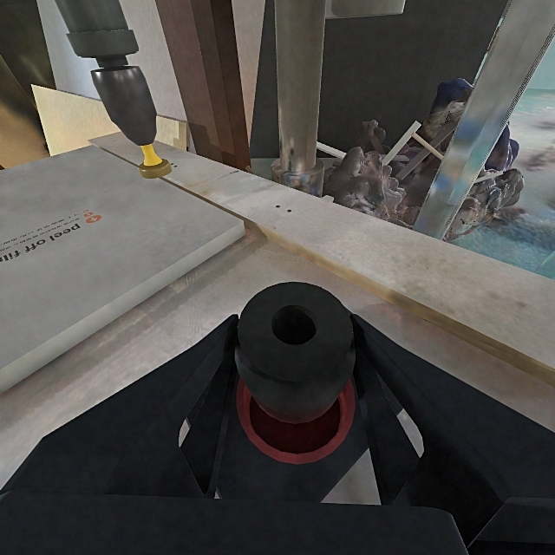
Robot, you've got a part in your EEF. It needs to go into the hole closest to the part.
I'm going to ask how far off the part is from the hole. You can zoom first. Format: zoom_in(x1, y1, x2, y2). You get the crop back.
zoom_in(200, 310, 430, 540)
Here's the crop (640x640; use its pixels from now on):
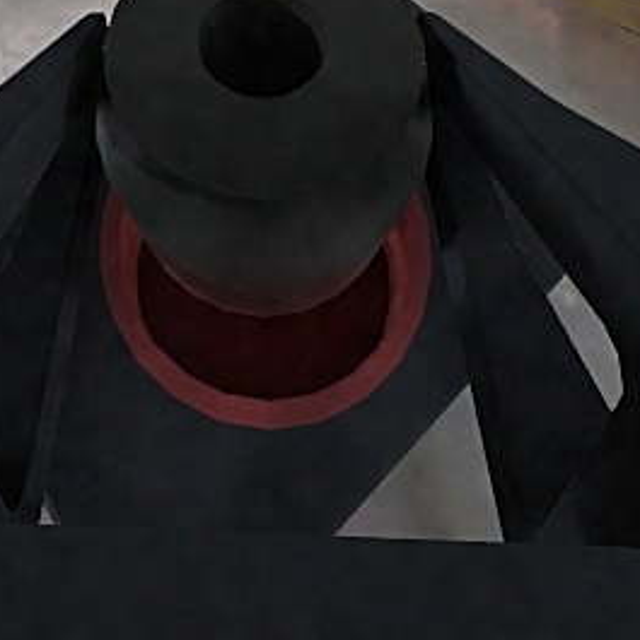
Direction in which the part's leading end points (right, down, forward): [0.05, 0.69, 0.72]
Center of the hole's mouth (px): (262, 224)
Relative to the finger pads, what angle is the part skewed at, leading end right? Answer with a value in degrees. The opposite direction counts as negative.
0
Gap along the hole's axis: 1.1 mm
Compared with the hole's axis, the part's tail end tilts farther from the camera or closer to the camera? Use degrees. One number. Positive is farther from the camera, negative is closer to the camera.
0
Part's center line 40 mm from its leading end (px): (261, 61)
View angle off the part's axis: 22°
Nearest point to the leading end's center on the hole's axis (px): (262, 222)
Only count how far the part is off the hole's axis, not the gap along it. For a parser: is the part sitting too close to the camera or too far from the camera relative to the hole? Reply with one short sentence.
It is too far from the camera.
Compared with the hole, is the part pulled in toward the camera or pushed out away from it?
Pushed out
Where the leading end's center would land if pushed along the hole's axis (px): (260, 174)
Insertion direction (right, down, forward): [0.04, 0.69, 0.72]
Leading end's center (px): (260, 172)
